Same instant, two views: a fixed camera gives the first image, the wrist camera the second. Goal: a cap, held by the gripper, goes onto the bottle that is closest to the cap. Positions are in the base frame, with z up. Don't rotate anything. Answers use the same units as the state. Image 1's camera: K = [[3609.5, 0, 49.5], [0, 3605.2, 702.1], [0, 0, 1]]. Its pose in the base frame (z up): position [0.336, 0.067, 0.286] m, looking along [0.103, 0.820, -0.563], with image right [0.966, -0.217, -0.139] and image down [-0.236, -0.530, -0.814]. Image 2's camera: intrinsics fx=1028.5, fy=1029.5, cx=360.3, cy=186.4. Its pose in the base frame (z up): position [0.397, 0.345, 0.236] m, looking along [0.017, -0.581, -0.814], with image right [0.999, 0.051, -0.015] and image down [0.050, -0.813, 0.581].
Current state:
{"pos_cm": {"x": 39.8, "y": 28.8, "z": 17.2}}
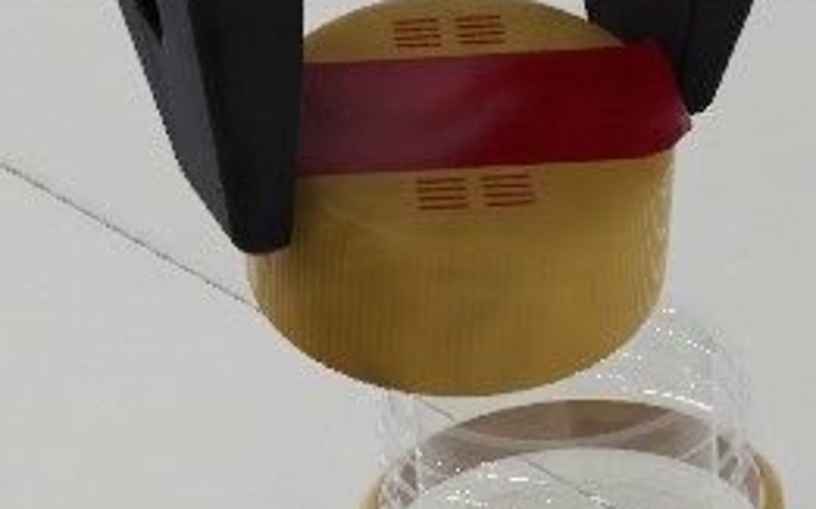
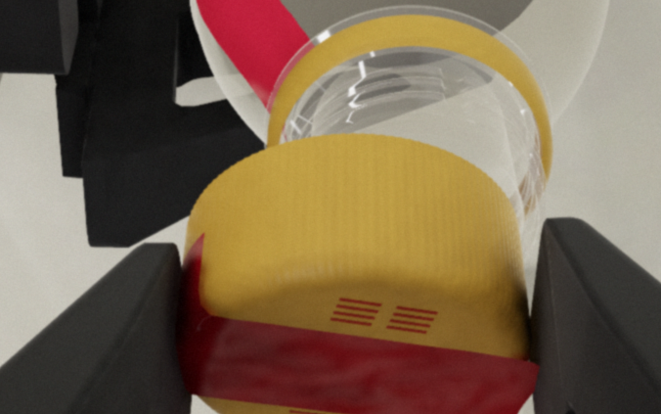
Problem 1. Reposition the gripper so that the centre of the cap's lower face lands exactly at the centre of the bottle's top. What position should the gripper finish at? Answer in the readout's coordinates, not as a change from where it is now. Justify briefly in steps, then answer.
Now at {"x": 39.8, "y": 28.8, "z": 17.2}
Move by {"x": 0.6, "y": -0.4, "z": -0.8}
x: 39.8 + 0.6 = 40.4
y: 28.8 - 0.4 = 28.4
z: 17.2 - 0.8 = 16.4
Final answer: {"x": 40.4, "y": 28.4, "z": 16.4}

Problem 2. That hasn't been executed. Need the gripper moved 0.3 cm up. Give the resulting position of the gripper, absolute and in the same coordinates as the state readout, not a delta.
{"x": 39.8, "y": 28.8, "z": 17.5}
